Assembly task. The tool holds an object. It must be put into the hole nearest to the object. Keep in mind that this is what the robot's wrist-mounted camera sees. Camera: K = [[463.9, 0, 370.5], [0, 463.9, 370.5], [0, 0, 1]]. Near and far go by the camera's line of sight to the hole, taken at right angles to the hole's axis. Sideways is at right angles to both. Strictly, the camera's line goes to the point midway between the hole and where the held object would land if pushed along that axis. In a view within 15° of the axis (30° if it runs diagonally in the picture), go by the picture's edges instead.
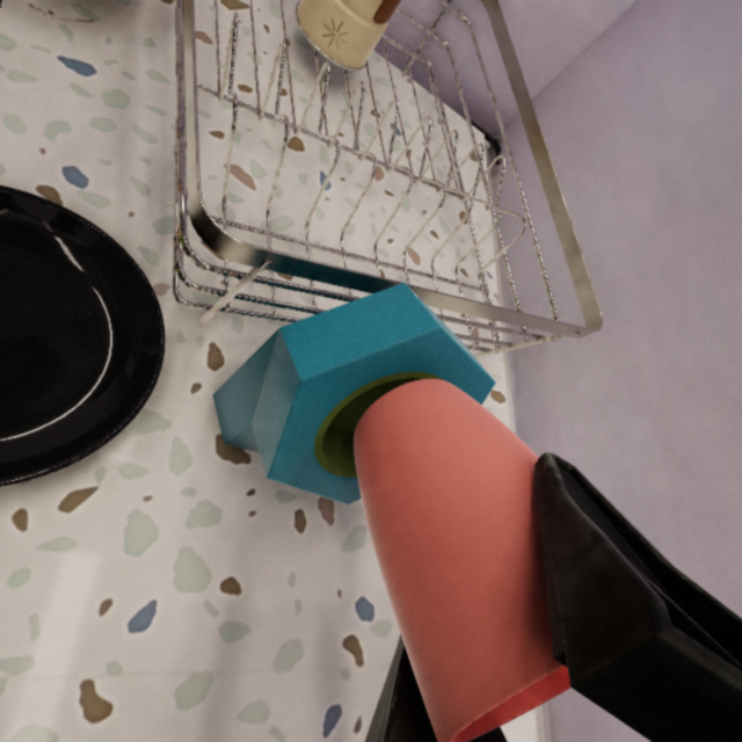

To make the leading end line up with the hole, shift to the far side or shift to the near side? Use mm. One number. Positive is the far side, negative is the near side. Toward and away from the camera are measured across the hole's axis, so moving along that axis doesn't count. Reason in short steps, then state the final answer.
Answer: Leading end at (407, 421), hole at (387, 429)
Gap along the axis ≈ 12.3 mm
Pushed straight in, it lands at (396, 401)
Its miss has a component of 19.2 px to the near side
Scale that way ≈ 1.25 px/mm
Offset = 19.2 / 1.25 = 15.4 mm
Answer: +15.4
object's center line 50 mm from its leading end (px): (464, 517)
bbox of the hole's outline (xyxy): [322, 378, 447, 472]
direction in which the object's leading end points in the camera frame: [-0.37, -0.65, 0.67]
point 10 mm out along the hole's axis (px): (395, 444)
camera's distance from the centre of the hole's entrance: 22.7 cm
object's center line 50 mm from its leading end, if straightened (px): (464, 517)
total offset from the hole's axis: 18.4 mm
